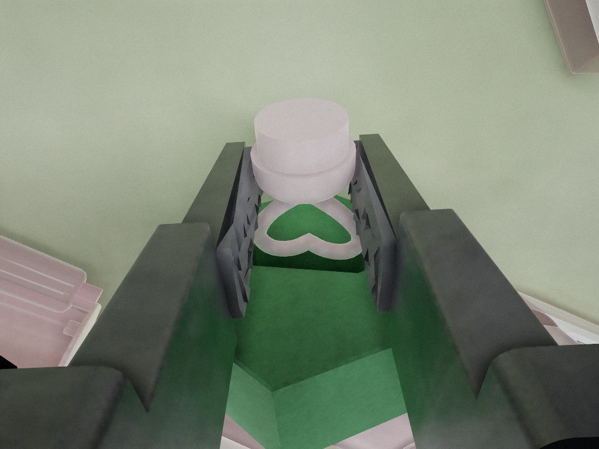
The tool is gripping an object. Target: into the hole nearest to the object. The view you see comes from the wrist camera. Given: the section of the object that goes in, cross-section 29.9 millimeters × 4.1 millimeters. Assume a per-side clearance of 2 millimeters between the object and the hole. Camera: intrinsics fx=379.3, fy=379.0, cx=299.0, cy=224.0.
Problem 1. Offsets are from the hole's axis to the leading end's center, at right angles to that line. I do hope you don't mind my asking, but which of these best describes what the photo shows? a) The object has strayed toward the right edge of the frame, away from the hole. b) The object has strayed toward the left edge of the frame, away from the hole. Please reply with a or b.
a

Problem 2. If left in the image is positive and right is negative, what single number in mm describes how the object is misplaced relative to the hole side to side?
-2 mm

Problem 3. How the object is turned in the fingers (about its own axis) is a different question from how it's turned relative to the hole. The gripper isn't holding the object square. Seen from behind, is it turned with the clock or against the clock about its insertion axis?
It's turned with the clock.

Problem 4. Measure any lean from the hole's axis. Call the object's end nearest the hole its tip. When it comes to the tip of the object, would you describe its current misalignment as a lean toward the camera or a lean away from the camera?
Away

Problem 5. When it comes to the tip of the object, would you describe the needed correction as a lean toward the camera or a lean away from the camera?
Toward

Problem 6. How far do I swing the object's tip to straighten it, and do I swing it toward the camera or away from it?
6°, toward the camera
